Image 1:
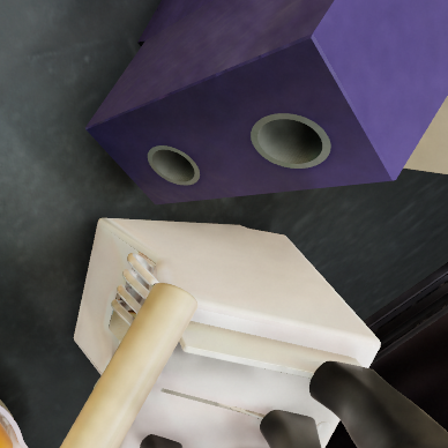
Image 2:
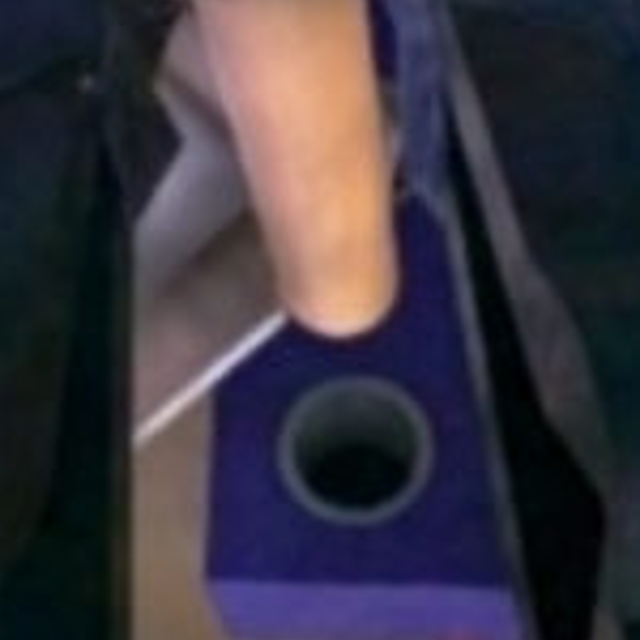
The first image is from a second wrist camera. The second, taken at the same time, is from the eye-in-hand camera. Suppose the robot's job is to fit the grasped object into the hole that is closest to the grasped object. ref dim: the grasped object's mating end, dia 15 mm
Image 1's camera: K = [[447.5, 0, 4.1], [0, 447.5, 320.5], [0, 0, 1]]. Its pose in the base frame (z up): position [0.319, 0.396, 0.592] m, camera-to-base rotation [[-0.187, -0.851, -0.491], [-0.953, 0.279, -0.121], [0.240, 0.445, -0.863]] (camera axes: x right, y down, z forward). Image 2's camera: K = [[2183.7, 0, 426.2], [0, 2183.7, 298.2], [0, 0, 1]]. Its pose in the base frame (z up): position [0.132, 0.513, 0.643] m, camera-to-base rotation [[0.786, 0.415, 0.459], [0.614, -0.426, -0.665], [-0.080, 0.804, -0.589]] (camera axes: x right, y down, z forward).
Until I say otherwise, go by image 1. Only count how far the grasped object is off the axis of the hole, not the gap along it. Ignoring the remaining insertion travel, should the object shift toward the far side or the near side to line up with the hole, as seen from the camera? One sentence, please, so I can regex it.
It should shift toward the near side.
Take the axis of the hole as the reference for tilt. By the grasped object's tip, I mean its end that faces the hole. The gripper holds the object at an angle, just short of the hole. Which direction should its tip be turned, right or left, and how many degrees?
Right, 3 degrees
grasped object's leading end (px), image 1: (176, 293)
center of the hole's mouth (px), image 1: (288, 142)
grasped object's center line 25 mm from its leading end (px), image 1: (138, 362)
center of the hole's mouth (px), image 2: (355, 449)
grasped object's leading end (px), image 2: (340, 282)
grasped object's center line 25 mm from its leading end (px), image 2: (324, 219)
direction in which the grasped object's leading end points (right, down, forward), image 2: [0.03, 0.28, 0.96]
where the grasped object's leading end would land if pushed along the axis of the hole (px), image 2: (349, 404)
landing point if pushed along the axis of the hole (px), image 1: (269, 149)
